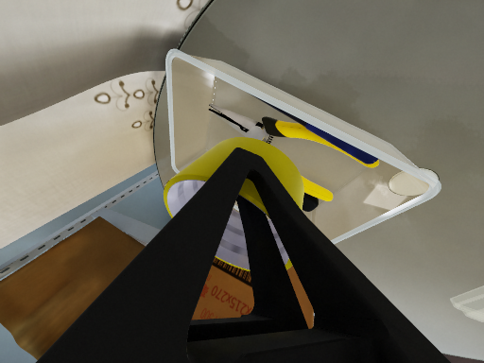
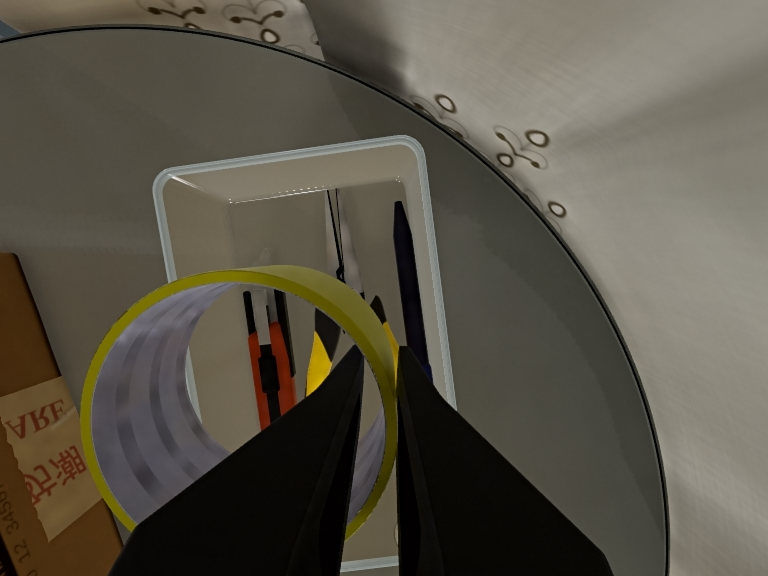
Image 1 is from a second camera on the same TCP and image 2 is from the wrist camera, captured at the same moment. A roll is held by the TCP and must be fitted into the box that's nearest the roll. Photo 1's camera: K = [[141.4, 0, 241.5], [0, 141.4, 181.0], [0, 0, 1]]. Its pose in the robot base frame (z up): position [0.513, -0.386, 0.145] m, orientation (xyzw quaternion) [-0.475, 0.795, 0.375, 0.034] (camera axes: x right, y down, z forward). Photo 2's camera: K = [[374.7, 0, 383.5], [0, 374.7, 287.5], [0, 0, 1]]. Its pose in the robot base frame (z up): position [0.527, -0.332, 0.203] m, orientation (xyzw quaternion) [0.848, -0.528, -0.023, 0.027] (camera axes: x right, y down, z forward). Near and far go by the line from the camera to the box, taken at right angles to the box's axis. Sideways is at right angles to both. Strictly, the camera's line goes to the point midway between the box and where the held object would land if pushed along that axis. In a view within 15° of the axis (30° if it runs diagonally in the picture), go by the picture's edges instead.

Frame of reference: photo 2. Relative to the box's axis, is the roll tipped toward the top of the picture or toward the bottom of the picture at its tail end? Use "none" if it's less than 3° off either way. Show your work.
Leading end at x=285, y=374
30 mm back along its center line: x=258, y=405
If it were straight, that would be at x=258, y=403
The difference has a component of 1.8 px toward the bottom of the picture
At about 3.19 px/mm, that's 1.8 / 3.19 = 0.6 mm
Its tail end leans asin(0.6 / 30) = 1° that way, so its leading end points toward the top of the picture
So: none

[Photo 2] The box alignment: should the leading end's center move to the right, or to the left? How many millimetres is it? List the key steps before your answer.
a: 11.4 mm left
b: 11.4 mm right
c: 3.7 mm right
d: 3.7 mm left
Leading end at x=285, y=374, box at x=316, y=370
Gap along the axis ≈ 2.6 mm
Pushed straight in, it lands at x=287, y=372
Its miss has a component of 28.9 px to the left
Scale that way ≈ 2.54 px/mm
Offset = 28.9 / 2.54 = 11.4 mm
So: b
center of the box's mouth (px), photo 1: x=255, y=176
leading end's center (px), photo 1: x=248, y=187
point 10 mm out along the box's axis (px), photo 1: x=251, y=183
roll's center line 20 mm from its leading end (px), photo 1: x=238, y=203
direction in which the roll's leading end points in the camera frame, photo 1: [0.40, -0.58, 0.72]
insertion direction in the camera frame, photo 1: [0.41, -0.56, 0.72]
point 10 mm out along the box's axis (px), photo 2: x=310, y=378
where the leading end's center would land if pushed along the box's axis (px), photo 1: x=249, y=185

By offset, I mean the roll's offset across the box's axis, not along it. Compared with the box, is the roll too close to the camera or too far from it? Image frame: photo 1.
Too far
